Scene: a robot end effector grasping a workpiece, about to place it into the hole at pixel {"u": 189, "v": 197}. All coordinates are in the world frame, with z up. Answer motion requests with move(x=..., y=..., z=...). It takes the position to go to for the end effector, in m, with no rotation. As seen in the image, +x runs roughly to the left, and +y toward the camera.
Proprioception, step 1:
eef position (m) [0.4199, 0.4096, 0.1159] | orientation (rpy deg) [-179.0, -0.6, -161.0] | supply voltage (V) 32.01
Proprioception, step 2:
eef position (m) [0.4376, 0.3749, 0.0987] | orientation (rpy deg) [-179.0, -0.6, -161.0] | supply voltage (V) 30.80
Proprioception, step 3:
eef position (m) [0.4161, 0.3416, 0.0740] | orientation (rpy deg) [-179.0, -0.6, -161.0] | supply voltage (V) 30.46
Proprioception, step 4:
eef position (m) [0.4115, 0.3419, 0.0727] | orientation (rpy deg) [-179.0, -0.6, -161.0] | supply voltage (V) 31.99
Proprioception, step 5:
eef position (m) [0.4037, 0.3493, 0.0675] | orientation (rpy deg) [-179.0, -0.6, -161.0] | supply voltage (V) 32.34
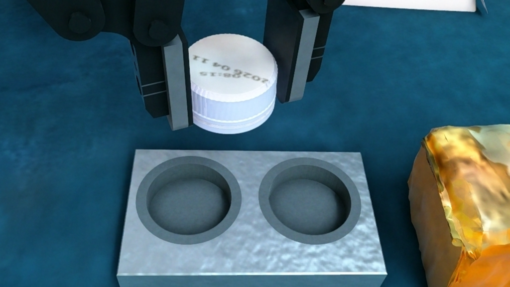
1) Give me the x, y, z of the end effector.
[0.4037, 0.3493, 0.0675]
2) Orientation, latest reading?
[-179.0, -0.6, -161.0]
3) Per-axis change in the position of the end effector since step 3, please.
[-0.0124, 0.0077, -0.0065]
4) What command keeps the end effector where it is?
move(x=0.4037, y=0.3493, z=0.0675)
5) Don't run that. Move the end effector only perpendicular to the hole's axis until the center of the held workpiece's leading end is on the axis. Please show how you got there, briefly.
Now at [0.4037, 0.3493, 0.0675]
Move by [0.0143, 0.0122, 0.0000]
x: 0.4037 + 0.0143 = 0.4180
y: 0.3493 + 0.0122 = 0.3615
z: 0.0675 + 0.0000 = 0.0675
Answer: move(x=0.4180, y=0.3615, z=0.0675)
